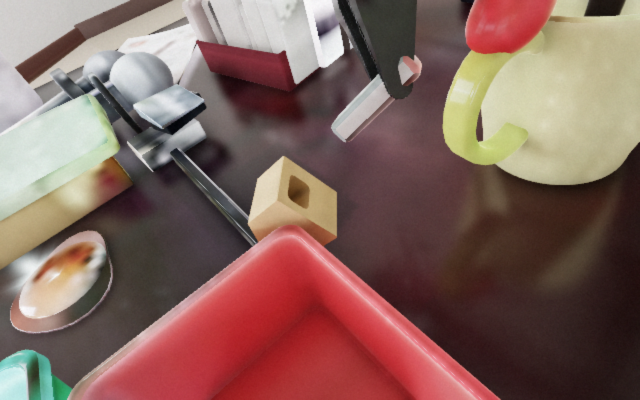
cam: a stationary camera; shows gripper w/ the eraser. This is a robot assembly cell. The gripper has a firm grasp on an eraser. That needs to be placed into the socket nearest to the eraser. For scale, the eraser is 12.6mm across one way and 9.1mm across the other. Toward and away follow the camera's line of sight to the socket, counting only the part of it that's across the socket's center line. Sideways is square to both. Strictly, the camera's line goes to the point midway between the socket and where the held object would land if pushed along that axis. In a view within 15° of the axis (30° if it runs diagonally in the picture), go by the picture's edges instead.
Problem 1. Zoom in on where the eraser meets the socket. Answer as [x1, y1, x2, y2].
[200, 10, 450, 260]
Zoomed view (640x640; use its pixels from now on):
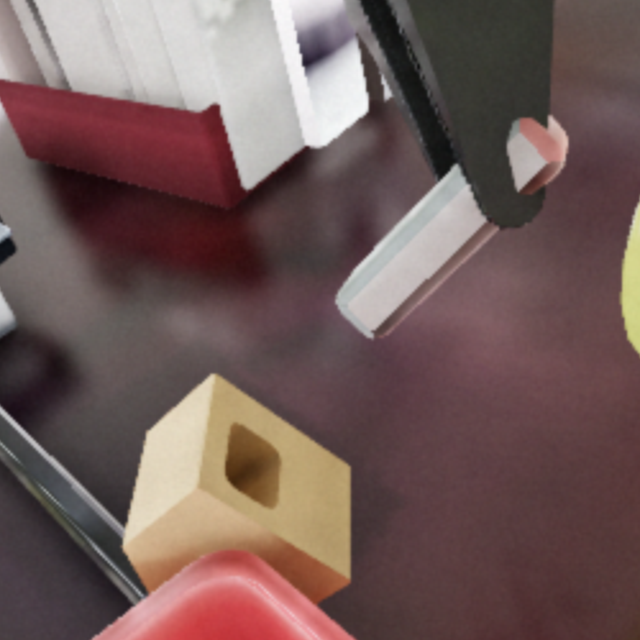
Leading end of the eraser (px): (359, 312)
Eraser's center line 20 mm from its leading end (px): (457, 215)
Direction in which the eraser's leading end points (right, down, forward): [-0.62, 0.54, 0.57]
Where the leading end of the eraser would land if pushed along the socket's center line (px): (230, 419)
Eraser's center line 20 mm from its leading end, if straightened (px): (464, 223)
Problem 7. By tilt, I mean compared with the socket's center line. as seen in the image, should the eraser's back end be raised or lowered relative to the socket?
it should be lowered.
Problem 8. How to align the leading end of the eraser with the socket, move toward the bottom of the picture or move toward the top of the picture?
Down
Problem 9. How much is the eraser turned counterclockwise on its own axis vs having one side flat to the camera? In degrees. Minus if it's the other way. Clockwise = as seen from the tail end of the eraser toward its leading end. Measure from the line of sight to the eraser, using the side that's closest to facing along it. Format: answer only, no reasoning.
6
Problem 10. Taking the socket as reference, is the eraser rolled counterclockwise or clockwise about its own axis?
Clockwise
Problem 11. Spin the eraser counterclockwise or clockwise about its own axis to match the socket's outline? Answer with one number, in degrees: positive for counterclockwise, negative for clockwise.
19
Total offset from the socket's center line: 8.7 mm
